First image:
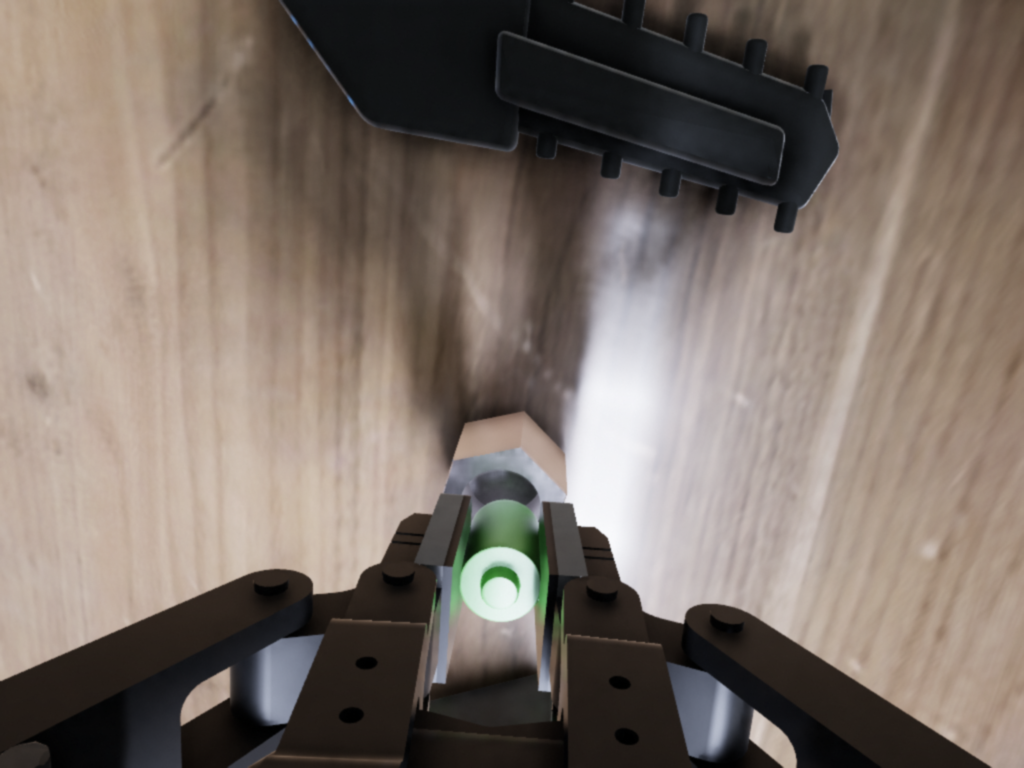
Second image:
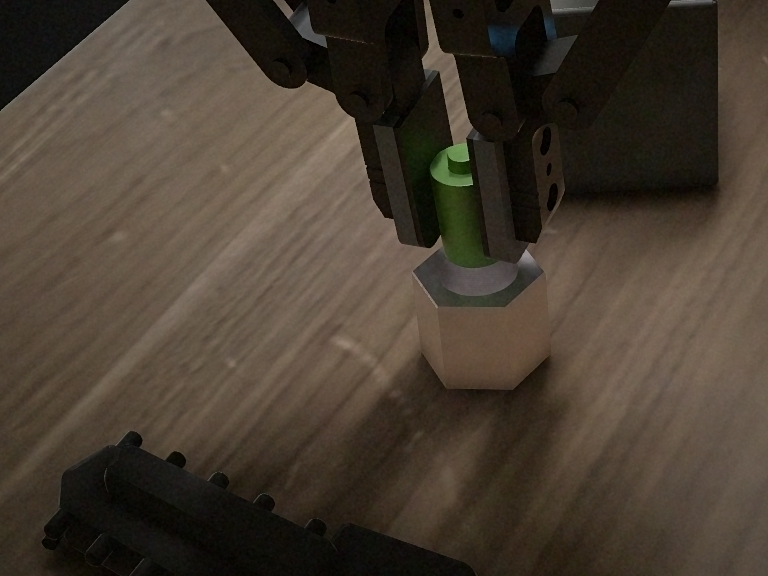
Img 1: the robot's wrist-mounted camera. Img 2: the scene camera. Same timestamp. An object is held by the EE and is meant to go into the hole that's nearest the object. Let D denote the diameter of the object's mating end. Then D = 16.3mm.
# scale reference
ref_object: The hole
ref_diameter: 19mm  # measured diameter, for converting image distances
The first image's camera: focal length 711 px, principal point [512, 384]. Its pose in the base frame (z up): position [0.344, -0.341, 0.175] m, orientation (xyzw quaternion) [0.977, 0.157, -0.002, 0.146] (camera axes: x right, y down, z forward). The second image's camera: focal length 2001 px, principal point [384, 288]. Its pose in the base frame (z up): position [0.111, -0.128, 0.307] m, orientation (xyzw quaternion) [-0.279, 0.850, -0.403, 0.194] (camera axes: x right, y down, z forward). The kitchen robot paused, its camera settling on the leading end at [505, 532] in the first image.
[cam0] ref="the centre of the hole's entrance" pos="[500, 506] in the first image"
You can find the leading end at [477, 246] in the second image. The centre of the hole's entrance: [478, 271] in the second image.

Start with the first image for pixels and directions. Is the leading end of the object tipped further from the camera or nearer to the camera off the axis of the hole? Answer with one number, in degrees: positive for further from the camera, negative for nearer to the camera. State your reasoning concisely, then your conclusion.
Leading end at [505, 532]
20 mm back along its center line: [501, 573]
If it were straight, that would be at [499, 579]
The difference has a component of 6.2 px nearer to the camera
At about 4.35 px/mm, that's 6.2 / 4.35 = 1.4 mm
Its tail end leans asin(1.4 / 20) = 4° that way, so its leading end points further from the camera
Final answer: 4

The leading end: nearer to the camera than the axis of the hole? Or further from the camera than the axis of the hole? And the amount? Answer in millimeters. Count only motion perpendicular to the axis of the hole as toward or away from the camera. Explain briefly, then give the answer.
The first image: leading end at [505, 532], hole at [500, 506]
The second image: leading end at [477, 246], hole at [478, 271]
Let g be the gap along the axis, d the offset away from the first image's camera, and s the offset to the right in the first image
s ≈ 1.9 mm
In the first image it looks 5.5 mm out along the axis: 0.45 g + 0.89 d - 0.01 s = 5.5
In the second image it looks 5.8 mm out along the axis: 0.8 g + 0.52 d + 0.3 s = 5.8
Solving: g = 3.7 mm, d = 4.3 mm
Final answer: further, 4.3 mm

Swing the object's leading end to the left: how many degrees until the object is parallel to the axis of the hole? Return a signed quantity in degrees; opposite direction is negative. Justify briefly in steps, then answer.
Leading end at [505, 532]
20 mm back along its center line: [501, 573]
If it were straight, that would be at [499, 579]
The difference has a component of 1.1 px to the right
At about 4.95 px/mm, that's 1.1 / 4.95 = 0.2 mm
Its tail end leans asin(0.2 / 20) = 1° that way, so its leading end points to the left
Final answer: -1
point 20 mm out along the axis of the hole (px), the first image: [493, 550]
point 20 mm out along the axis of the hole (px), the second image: [471, 201]
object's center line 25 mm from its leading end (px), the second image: [464, 162]
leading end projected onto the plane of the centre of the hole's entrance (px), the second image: [478, 259]
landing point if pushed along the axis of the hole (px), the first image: [506, 524]
